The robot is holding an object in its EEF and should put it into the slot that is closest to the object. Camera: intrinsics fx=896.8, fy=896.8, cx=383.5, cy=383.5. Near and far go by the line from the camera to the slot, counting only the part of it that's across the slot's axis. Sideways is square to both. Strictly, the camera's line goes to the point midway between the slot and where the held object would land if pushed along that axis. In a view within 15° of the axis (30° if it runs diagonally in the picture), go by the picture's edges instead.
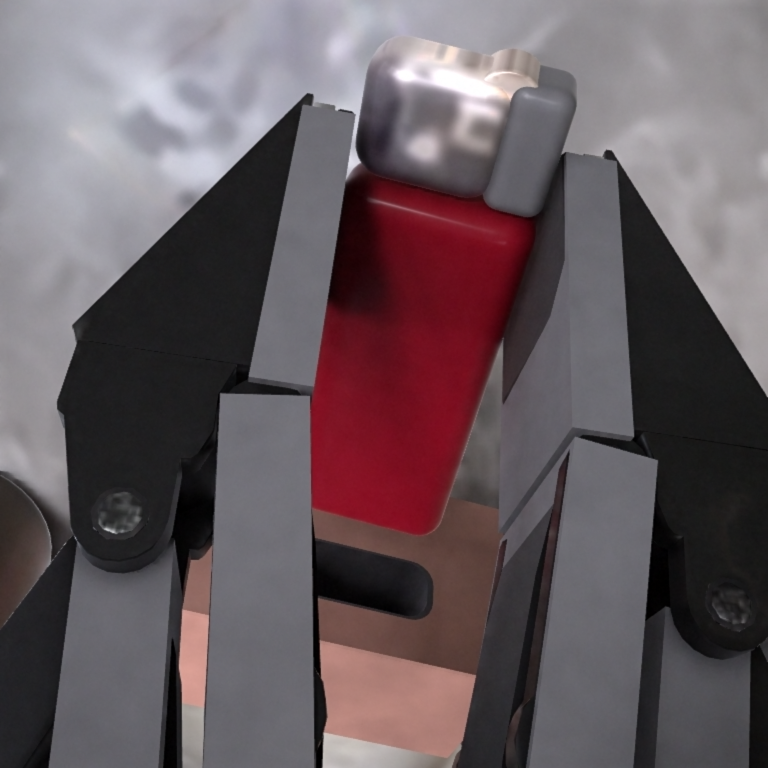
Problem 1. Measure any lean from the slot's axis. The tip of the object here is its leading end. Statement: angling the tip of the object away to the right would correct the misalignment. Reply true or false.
false

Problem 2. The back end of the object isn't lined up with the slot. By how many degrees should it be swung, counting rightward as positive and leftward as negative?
+8°

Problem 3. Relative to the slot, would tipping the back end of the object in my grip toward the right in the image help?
Yes

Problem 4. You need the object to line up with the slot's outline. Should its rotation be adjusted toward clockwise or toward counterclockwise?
It should be adjusted toward counterclockwise.

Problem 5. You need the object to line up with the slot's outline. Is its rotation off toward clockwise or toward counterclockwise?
It's off toward clockwise.

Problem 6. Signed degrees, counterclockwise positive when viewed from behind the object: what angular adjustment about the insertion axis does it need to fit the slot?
+7

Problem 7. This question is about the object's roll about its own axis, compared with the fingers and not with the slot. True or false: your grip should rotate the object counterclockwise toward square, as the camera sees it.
True

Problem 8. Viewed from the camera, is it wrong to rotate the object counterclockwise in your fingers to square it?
No

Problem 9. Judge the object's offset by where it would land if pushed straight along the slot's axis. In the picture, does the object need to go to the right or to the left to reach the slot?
It needs to go to the right.

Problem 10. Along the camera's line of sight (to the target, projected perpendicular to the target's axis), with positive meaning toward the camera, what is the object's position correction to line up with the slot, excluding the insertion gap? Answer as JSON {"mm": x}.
{"mm": -3}

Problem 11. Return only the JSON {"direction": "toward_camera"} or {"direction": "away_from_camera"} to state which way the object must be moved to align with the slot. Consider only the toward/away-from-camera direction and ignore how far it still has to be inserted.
{"direction": "away_from_camera"}

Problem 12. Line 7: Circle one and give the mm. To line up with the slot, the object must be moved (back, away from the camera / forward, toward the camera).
Back, away from the camera, 3 mm
